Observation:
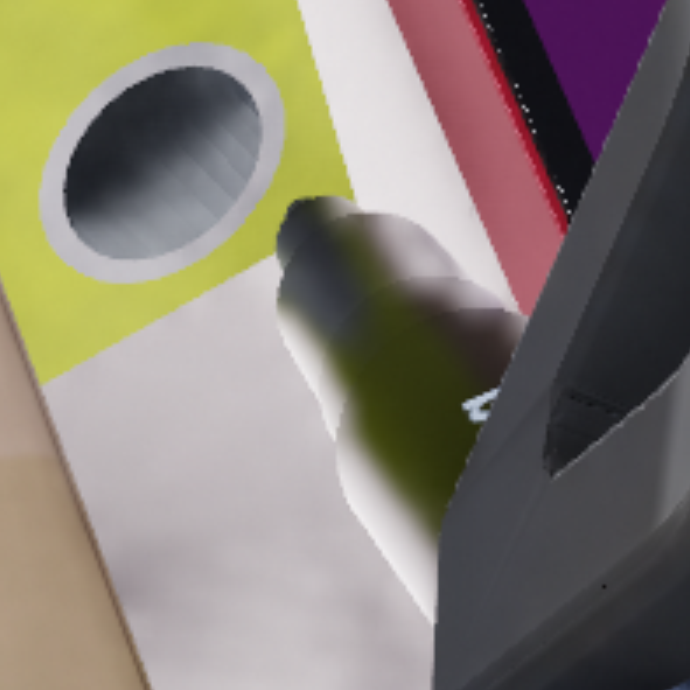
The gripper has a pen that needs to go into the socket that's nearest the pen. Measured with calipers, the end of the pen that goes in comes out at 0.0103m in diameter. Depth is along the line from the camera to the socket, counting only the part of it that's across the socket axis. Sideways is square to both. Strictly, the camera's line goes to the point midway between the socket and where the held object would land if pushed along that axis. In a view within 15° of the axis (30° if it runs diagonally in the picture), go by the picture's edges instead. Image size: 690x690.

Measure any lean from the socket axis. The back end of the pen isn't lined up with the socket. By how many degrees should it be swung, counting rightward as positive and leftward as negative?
+3°
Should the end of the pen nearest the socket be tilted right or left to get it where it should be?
left
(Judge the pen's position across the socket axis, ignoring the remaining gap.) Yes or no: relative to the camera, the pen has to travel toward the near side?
Yes
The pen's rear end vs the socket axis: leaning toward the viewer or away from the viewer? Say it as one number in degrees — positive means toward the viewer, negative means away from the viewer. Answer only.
22
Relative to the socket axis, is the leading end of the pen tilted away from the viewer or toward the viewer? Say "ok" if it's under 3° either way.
away
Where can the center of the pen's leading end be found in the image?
(300, 211)
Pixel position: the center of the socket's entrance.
(163, 163)
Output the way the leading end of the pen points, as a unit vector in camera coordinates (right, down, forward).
[-0.27, -0.33, 0.90]
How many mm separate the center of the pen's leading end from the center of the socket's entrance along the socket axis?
2.0 mm
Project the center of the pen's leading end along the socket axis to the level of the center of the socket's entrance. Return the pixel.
(283, 193)
